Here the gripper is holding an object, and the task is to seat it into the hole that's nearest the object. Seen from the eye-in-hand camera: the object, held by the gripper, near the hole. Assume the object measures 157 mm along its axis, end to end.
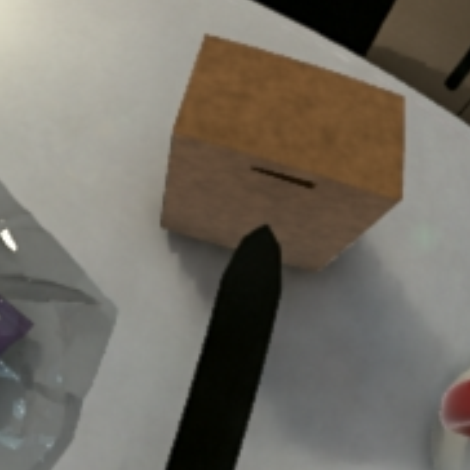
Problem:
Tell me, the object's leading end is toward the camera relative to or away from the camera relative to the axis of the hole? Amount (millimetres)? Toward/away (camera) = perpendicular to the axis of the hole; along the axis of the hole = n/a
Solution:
Toward, 7 mm
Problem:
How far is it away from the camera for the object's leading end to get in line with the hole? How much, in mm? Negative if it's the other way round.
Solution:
7
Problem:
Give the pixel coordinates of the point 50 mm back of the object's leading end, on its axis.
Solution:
[214, 416]
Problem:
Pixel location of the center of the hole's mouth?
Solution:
[283, 178]
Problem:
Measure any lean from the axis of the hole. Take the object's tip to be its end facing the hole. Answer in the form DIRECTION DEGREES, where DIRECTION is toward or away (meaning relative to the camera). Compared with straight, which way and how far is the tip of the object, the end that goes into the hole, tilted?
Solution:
toward 10
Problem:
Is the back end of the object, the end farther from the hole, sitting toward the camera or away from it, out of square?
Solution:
Away from it
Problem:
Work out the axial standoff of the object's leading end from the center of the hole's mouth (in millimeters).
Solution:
18 mm
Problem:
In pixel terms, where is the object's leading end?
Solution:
[266, 223]
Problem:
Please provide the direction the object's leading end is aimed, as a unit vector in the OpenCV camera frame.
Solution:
[0.28, -0.93, 0.24]
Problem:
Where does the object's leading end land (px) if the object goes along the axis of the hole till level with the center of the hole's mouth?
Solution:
[278, 164]
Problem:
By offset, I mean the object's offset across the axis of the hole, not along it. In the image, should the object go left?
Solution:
No
